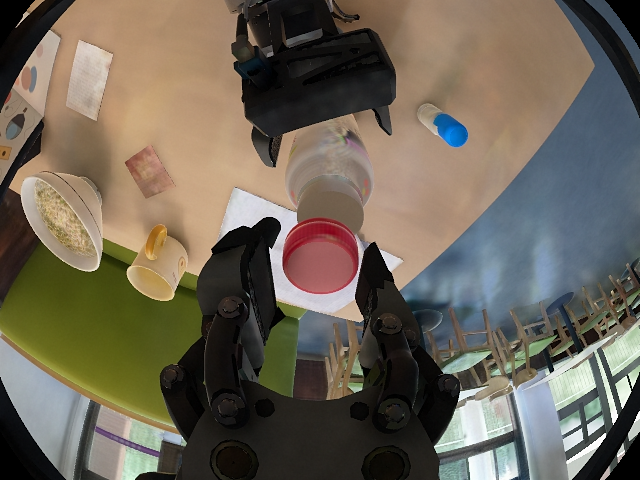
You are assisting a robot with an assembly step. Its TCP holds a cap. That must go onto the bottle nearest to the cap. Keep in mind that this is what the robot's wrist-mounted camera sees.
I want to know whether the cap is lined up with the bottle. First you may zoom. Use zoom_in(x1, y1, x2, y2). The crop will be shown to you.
zoom_in(250, 140, 400, 290)
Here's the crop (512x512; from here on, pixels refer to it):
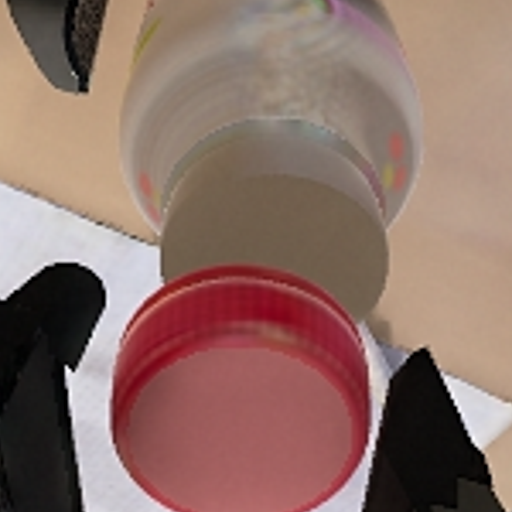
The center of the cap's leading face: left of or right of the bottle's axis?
Left
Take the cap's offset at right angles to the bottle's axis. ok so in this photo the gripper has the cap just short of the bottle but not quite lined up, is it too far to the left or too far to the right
too far to the left
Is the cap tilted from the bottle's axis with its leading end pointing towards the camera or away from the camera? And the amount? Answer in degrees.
9.4° away
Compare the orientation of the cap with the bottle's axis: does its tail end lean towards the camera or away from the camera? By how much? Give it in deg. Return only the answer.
9.4° towards
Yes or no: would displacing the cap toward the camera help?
Yes
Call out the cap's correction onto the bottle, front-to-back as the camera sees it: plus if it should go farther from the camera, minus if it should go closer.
-13.9 mm
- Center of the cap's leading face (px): (241, 372)
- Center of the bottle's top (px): (274, 272)
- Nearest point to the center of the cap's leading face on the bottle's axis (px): (275, 308)
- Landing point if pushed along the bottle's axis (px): (242, 336)
